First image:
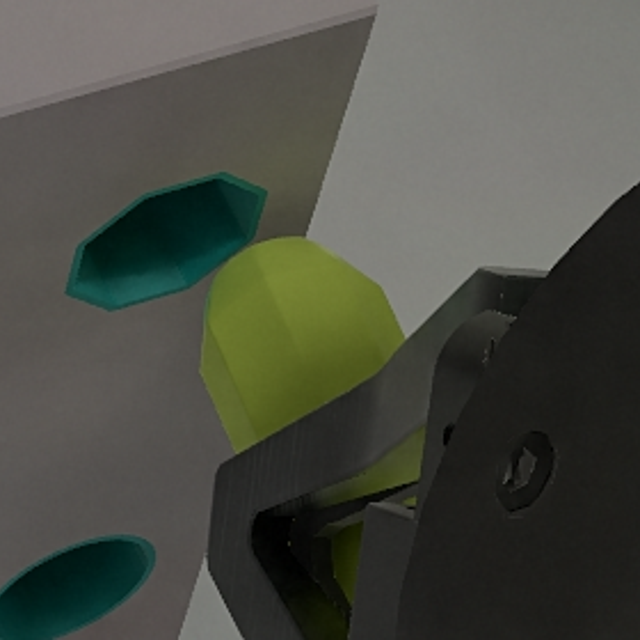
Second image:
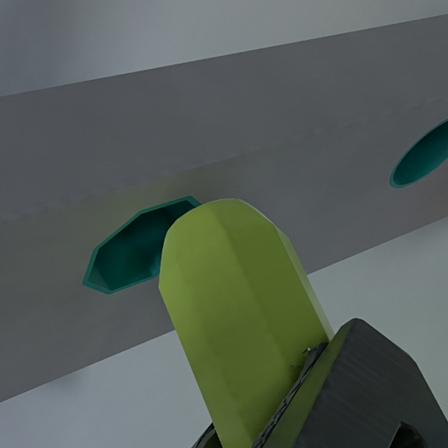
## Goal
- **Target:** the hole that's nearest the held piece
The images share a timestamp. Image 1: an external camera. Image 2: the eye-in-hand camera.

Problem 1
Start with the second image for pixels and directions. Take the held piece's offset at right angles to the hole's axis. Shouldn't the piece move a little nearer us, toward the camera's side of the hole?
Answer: No

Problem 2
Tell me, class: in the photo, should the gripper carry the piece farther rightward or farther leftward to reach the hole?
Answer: It should carry it farther leftward.

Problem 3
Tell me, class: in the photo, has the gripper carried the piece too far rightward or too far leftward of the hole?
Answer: It has carried it too far rightward.

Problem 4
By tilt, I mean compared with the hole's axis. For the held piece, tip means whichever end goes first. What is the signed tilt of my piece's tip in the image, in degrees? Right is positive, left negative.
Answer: 11°
